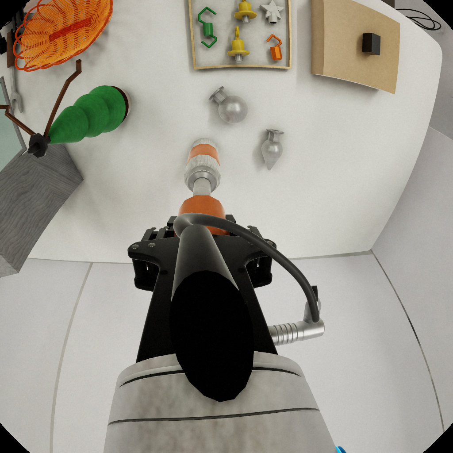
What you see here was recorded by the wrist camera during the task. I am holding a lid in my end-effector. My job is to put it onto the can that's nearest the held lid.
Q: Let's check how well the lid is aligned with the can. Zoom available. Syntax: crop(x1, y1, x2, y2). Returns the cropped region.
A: crop(150, 160, 250, 260)
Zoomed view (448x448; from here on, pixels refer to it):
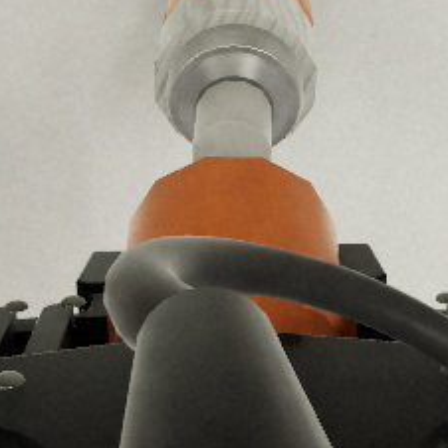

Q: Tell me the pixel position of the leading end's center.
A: [231, 240]

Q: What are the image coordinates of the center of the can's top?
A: [231, 155]

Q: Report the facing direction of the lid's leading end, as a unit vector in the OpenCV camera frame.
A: [-0.10, -0.66, 0.74]

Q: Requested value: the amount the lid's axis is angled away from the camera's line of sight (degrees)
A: 38

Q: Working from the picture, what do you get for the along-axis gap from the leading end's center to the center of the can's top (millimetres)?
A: 27

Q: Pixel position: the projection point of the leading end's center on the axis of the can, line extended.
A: [228, 225]

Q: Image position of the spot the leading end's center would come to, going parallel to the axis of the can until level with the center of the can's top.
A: [234, 170]

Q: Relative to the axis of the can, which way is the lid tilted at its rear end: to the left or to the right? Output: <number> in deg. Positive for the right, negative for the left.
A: 1

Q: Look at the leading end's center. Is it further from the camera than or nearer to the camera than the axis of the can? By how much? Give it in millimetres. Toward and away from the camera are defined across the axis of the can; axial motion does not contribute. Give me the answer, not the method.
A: 4 mm further

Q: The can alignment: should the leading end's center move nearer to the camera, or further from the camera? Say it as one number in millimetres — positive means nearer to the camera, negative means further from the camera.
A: 4

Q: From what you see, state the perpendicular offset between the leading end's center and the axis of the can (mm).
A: 4
